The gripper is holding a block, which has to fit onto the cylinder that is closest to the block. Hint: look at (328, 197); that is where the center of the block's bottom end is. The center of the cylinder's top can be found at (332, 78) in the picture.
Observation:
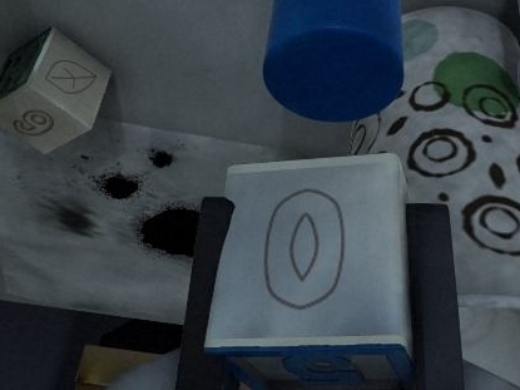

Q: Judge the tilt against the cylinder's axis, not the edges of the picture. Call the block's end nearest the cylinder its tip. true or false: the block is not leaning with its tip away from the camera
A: true
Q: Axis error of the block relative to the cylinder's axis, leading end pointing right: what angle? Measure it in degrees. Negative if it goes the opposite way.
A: -1
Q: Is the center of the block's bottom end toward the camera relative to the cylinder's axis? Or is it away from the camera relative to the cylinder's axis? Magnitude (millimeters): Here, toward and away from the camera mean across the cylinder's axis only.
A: Away, 2.9 mm
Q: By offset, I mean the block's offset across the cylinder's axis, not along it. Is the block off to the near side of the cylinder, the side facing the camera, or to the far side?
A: far
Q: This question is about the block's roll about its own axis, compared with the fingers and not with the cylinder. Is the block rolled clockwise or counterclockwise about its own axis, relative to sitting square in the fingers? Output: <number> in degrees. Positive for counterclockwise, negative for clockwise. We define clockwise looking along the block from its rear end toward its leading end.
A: 12
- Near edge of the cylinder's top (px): (335, 26)
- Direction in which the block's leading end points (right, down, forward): [0.05, -0.78, 0.62]
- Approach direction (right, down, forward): [0.07, -0.68, 0.73]
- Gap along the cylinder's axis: 26.4 mm
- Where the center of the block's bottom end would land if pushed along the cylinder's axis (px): (333, 88)
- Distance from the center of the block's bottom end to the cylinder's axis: 2.9 mm
